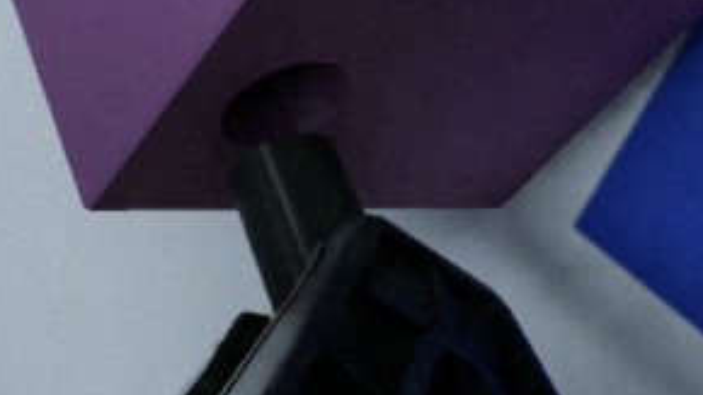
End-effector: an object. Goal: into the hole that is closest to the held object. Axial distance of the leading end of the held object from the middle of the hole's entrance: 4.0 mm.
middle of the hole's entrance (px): (285, 105)
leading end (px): (281, 165)
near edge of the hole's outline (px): (271, 72)
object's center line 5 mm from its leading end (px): (302, 218)
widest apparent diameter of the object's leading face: 113 px
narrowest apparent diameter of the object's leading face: 53 px
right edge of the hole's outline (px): (350, 77)
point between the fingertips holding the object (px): (344, 336)
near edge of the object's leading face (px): (270, 140)
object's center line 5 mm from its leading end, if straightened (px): (304, 218)
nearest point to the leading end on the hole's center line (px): (303, 145)
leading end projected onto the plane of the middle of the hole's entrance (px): (264, 125)
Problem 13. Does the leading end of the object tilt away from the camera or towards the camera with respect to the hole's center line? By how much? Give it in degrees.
0°
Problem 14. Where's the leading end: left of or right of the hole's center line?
left
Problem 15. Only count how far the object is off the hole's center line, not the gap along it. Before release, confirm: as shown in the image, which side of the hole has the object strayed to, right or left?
Left
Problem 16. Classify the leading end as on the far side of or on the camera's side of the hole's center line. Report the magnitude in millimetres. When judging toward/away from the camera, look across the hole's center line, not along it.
2 mm to the far side
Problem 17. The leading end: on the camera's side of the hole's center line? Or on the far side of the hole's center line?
far side
